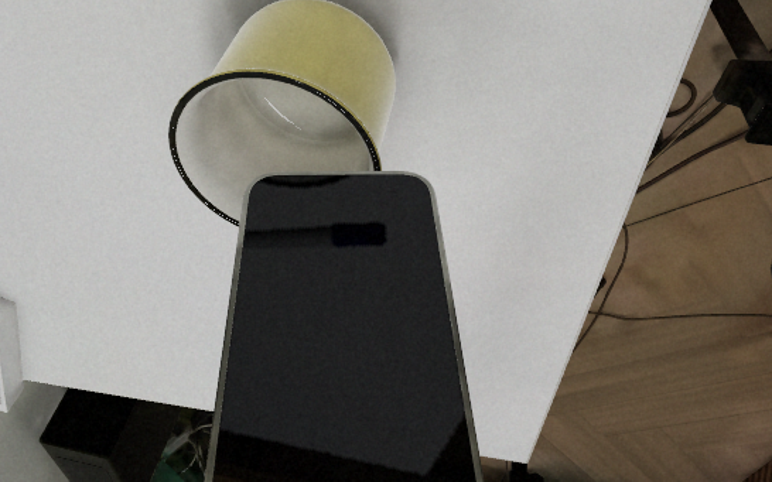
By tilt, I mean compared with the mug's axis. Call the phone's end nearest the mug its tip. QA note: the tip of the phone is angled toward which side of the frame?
Left
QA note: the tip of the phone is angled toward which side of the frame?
Left
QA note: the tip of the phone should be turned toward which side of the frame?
Right
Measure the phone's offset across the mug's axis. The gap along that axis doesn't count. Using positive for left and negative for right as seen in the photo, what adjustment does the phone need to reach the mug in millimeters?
+27.9 mm
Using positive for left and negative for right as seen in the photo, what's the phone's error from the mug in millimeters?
-27.9 mm
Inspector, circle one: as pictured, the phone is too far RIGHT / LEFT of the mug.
Right
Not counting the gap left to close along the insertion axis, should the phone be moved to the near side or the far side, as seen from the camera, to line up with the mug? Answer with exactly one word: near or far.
far
